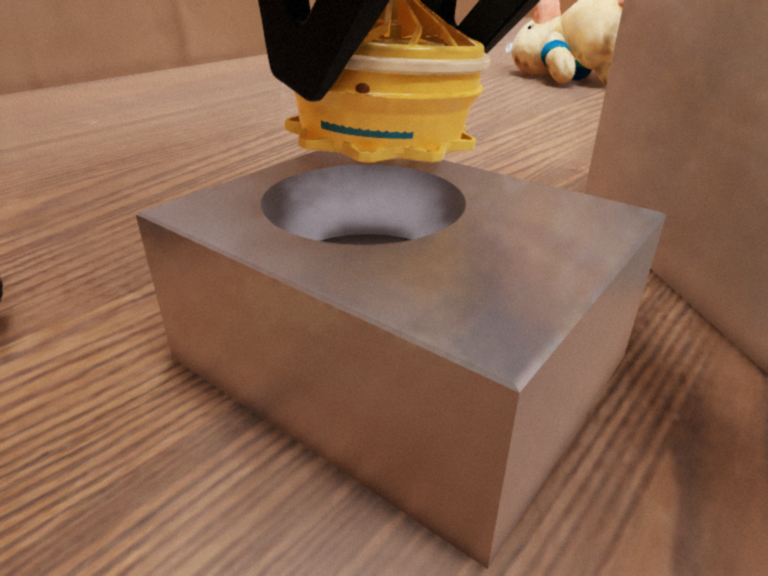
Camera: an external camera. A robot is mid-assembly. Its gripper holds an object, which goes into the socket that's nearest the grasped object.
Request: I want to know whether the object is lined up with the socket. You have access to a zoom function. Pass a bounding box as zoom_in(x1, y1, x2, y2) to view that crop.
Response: zoom_in(210, 0, 570, 360)
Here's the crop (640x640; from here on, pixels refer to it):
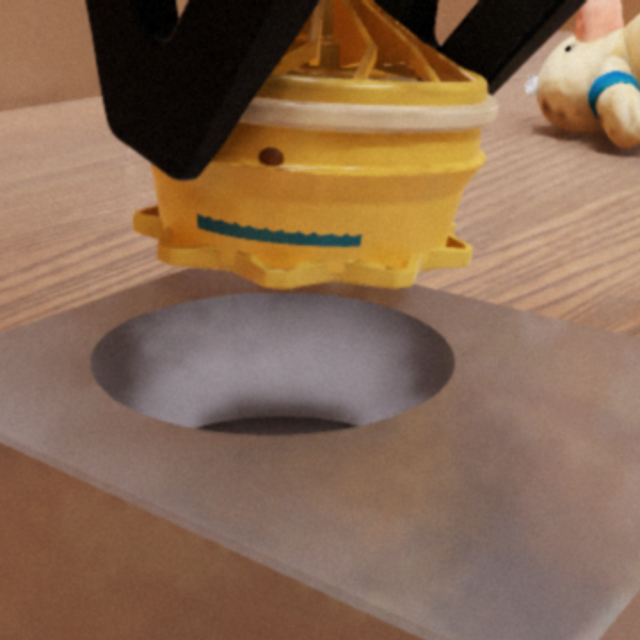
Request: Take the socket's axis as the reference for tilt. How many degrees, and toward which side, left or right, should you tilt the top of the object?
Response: 3.2 degrees, left
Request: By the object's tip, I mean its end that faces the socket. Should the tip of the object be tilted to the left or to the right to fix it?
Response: The tip should be tilted to the right.
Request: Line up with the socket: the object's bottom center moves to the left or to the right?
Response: Left
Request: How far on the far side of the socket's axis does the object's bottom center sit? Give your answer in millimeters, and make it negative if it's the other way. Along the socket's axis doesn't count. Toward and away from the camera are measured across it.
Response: 13
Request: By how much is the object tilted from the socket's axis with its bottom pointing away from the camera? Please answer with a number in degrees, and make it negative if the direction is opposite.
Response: -2.0
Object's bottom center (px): (303, 242)
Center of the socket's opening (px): (273, 352)
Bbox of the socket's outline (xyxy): [89, 292, 454, 434]
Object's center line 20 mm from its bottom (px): (311, 100)
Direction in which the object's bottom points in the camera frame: [-0.06, 0.87, 0.49]
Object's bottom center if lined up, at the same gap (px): (271, 269)
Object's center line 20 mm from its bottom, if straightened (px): (303, 101)
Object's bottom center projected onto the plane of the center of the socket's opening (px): (303, 319)
